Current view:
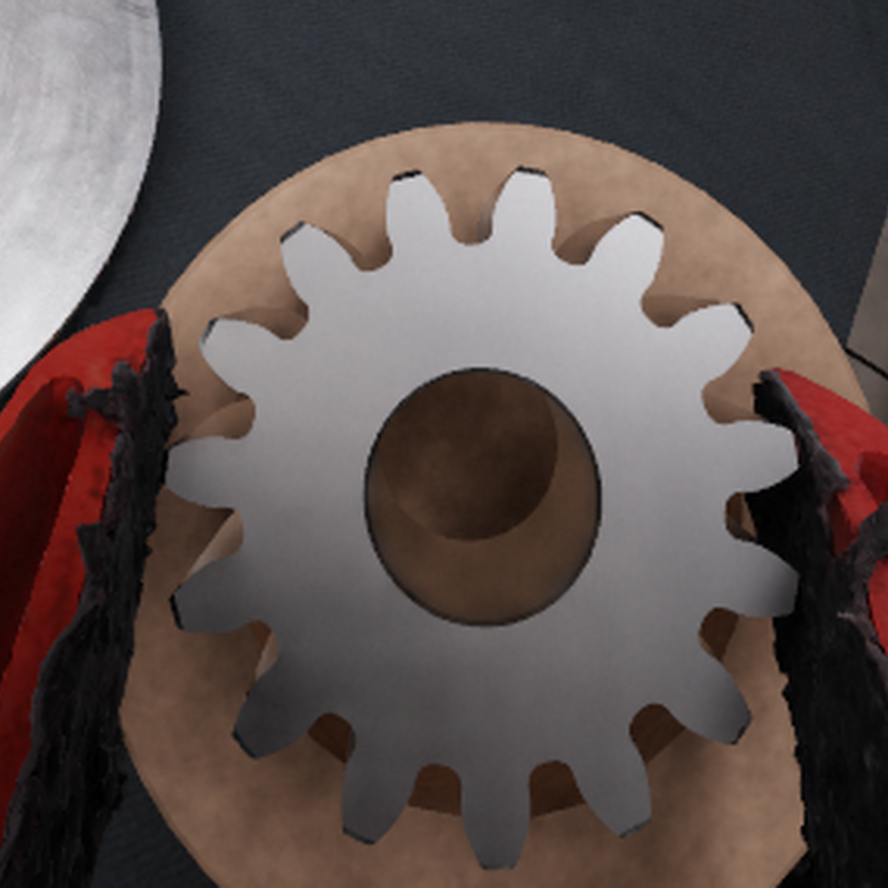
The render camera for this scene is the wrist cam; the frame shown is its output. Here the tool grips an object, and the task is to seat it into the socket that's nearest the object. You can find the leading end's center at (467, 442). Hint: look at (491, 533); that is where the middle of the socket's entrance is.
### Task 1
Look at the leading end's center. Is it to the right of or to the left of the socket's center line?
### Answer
Left
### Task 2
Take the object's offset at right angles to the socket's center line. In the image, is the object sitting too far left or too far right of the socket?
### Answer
Left
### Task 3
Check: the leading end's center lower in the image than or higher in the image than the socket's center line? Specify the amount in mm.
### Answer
8 mm higher
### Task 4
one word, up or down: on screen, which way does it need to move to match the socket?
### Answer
down
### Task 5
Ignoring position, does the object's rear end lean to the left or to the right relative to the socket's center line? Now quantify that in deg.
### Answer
0 degrees
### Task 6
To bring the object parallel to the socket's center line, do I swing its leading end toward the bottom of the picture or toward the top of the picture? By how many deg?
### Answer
1 degree up
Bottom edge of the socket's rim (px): (495, 823)
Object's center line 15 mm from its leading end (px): (475, 469)
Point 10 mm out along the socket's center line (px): (498, 561)
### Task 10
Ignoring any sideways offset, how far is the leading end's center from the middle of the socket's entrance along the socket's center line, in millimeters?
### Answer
Unclear when looking along the axis: probably 0 to 9 mm. A look from the side would help.
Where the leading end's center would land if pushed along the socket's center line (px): (464, 431)
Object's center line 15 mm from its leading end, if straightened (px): (476, 475)
